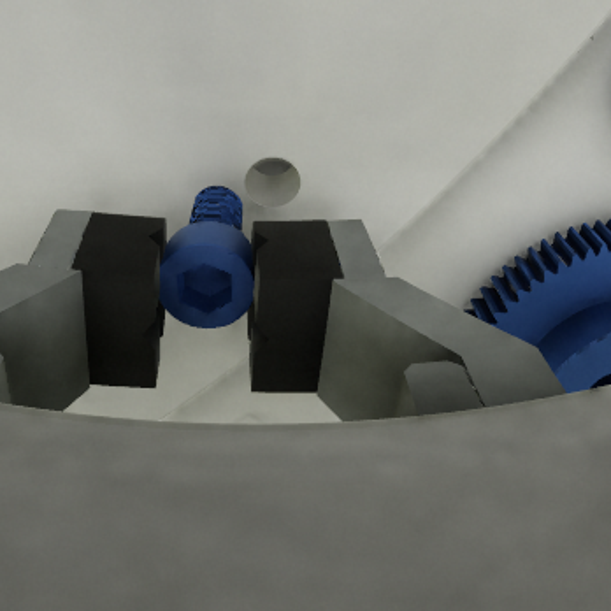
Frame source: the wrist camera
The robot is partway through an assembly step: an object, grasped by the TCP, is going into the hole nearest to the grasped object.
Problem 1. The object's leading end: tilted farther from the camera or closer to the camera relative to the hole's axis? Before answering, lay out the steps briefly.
If it were straight, the object would be seen about 27° from end-on
It's seen about 22° from end-on
Its back end leans 27 - 22 = 5° closer to the camera, so its leading end points farther from the camera
Final answer: Farther
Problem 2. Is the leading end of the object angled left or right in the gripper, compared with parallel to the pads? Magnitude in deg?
3 deg right
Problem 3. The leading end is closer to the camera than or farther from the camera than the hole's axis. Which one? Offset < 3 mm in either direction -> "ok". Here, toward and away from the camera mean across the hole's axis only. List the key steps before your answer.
Leading end at (218, 207), hole at (272, 183)
Gap along the axis ≈ 1.5 mm
Pushed straight in, it lands at (219, 203)
Its miss has a component of 23.9 px farther from the camera
Scale that way ≈ 5.39 px/mm
Offset = 23.9 / 5.39 = 4.4 mm
Final answer: Farther
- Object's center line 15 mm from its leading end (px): (212, 245)
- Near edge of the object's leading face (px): (219, 184)
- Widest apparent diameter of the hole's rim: 55 px
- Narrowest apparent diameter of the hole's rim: 49 px
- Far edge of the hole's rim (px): (270, 207)
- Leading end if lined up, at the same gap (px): (272, 186)
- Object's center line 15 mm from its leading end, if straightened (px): (210, 252)
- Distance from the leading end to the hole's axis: 9.7 mm
